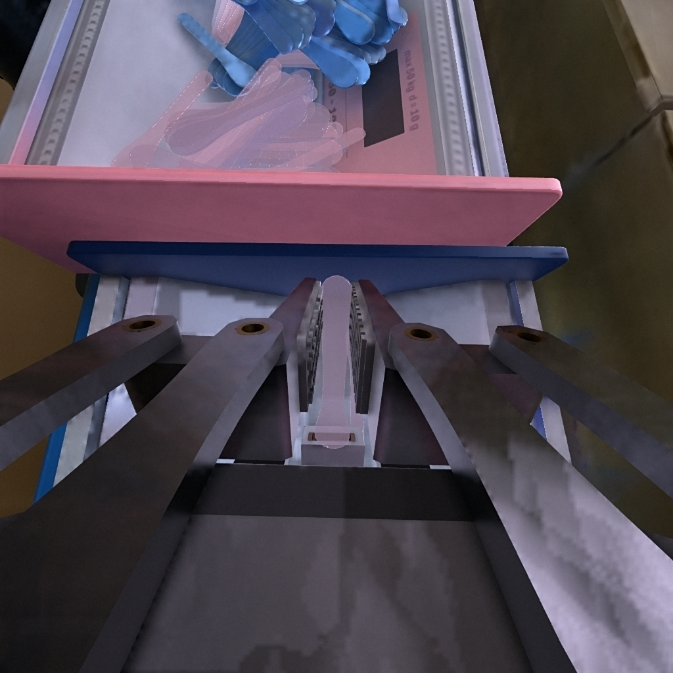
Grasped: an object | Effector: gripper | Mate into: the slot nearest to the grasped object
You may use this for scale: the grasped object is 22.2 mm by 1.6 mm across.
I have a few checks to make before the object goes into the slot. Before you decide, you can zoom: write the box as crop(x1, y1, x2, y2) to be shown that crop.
crop(220, 320, 430, 530)
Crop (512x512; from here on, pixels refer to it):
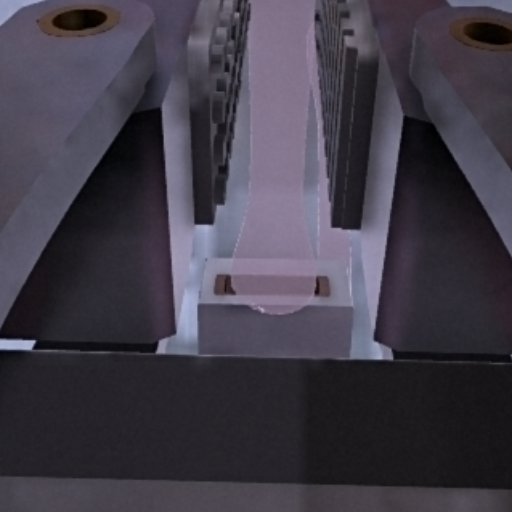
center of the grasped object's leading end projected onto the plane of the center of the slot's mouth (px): (272, 316)
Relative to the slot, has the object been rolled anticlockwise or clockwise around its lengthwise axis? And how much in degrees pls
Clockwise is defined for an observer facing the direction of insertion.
6.0 deg clockwise
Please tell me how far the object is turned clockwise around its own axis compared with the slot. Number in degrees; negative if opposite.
6.0
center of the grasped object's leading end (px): (272, 312)
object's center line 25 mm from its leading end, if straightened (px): (274, 234)
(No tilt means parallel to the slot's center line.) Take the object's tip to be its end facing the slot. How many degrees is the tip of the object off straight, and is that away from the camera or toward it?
18.0°, away from the camera
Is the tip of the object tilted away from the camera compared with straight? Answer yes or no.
yes
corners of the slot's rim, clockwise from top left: (225, 275), (318, 277), (320, 294), (223, 293)
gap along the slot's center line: 1.4 mm
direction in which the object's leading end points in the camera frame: [-0.03, 0.81, 0.59]
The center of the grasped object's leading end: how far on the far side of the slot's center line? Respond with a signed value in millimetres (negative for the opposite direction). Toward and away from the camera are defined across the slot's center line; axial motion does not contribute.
-12.4
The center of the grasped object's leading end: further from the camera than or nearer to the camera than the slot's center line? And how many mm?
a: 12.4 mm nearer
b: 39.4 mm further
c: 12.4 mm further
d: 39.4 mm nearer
a
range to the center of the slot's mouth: 19.7 cm
